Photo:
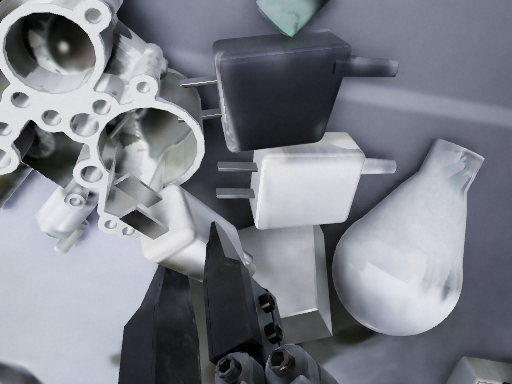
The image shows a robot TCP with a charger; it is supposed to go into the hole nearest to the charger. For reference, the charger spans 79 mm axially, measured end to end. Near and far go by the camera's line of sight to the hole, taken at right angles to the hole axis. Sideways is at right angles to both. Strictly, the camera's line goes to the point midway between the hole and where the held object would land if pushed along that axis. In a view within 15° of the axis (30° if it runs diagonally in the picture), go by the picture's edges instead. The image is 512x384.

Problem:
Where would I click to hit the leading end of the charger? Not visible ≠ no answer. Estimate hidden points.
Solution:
[248, 259]
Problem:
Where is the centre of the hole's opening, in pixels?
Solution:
[245, 271]
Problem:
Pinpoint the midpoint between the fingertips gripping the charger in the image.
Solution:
[195, 236]
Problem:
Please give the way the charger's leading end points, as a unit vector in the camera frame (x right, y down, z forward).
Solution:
[0.43, 0.42, 0.80]
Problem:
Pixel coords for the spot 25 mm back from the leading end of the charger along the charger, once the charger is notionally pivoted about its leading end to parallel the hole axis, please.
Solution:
[223, 218]
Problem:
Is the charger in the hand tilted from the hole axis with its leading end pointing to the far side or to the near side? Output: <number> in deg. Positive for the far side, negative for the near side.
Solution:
20.7
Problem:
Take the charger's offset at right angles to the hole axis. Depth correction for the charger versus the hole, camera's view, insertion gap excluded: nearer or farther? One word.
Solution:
nearer
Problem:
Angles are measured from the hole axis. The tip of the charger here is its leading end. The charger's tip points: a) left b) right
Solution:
b
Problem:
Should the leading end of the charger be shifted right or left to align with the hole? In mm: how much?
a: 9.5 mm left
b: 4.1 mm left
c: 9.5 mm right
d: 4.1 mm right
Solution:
b
